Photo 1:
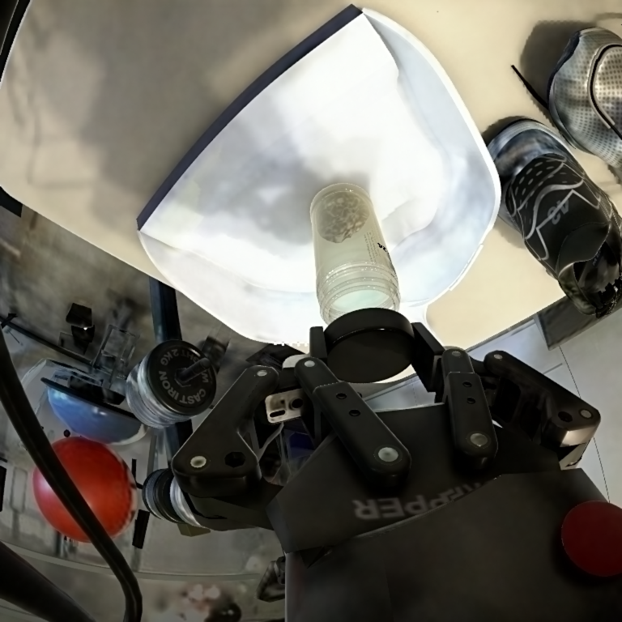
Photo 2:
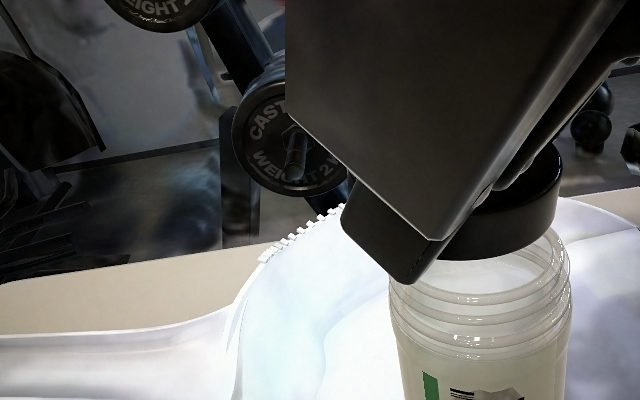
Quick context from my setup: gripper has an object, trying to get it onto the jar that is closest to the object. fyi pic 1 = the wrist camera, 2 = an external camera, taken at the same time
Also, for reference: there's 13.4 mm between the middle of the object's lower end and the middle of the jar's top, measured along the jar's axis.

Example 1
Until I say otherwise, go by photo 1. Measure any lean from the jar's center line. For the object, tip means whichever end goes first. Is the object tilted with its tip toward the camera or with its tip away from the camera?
It's tilted 6° with its tip away from the camera.
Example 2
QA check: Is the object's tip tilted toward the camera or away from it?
The tip is tilted 6° away from the camera.
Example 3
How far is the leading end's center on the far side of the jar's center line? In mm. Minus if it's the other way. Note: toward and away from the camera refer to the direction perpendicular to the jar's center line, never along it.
6
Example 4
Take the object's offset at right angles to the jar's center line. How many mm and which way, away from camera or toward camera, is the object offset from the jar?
6 mm away from the camera.
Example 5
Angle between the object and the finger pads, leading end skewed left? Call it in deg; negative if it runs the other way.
0
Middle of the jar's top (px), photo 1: (362, 313)
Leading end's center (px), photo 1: (367, 339)
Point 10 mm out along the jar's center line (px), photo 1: (364, 328)
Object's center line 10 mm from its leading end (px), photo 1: (369, 354)
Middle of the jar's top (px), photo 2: (473, 244)
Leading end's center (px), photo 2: (447, 197)
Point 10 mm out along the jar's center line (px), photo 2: (472, 211)
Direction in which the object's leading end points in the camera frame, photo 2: [0.09, 0.84, 0.54]
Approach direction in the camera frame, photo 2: [0.17, 0.85, 0.49]
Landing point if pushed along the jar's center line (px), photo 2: (450, 240)
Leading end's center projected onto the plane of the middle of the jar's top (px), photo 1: (363, 319)
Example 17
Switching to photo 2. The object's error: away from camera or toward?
Away from the camera.
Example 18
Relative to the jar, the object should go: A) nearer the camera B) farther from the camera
A
